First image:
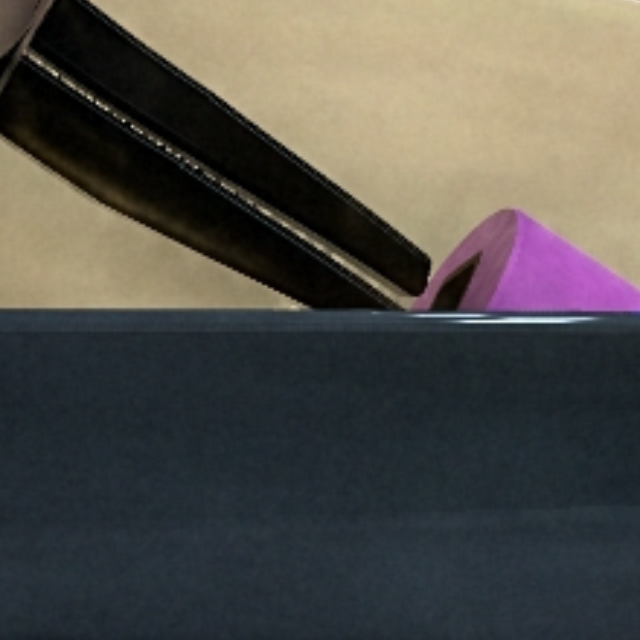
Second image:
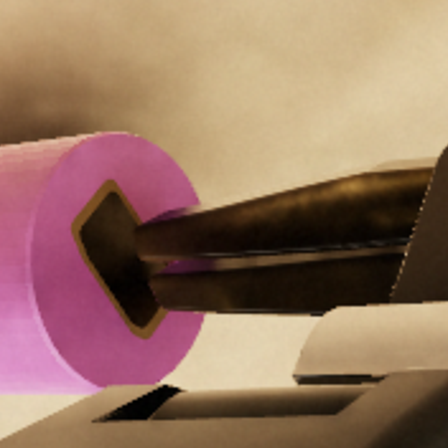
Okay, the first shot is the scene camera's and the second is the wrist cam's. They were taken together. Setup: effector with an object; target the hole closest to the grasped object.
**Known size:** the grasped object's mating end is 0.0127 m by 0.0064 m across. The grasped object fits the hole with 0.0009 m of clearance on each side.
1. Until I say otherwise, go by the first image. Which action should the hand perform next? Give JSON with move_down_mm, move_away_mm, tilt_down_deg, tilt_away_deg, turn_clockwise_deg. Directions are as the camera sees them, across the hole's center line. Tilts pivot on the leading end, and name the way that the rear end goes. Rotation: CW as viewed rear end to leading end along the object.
{"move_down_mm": 0.3, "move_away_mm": -2.3, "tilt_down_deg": 1, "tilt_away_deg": 1, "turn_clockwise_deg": -22}
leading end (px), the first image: [412, 313]
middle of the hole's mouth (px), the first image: [433, 329]
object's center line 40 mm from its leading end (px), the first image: [72, 84]
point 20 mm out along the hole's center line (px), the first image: [262, 218]
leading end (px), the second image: [155, 258]
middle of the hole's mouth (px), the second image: [126, 261]
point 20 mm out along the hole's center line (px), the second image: [269, 251]
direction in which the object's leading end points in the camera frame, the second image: [-0.79, 0.12, 0.60]
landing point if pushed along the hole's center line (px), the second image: [141, 259]
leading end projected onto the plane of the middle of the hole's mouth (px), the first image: [430, 324]
